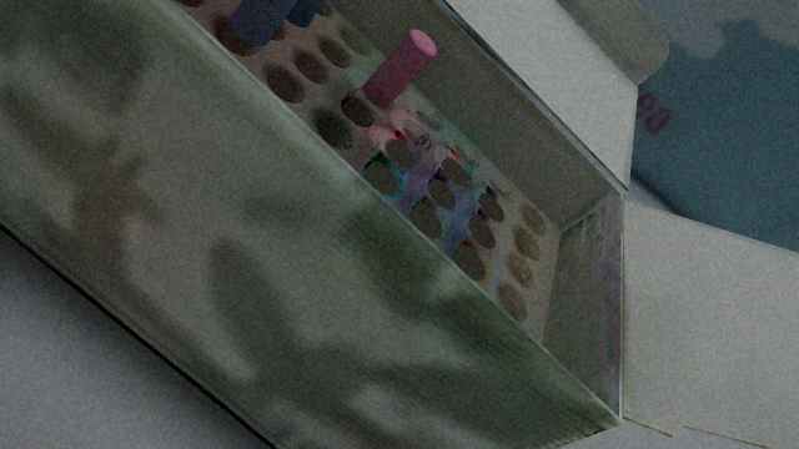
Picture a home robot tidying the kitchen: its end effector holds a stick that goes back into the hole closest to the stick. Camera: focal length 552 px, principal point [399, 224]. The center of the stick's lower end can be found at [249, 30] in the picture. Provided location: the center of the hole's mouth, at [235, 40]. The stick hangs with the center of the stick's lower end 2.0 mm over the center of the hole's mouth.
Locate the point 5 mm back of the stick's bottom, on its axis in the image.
[261, 12]
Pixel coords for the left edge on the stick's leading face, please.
[231, 16]
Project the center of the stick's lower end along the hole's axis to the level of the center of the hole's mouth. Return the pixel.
[245, 37]
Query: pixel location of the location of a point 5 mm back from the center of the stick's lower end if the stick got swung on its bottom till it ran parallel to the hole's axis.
[261, 12]
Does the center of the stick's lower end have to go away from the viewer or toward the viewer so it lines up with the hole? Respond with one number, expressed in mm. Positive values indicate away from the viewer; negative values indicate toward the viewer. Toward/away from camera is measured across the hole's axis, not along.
-3
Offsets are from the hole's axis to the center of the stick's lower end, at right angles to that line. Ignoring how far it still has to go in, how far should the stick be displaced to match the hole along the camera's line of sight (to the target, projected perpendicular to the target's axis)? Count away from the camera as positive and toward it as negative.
-3 mm
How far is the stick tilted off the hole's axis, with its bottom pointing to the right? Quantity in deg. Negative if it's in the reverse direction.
-2
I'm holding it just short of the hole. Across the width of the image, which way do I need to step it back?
To the left.
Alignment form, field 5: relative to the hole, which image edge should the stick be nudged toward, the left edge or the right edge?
Left edge
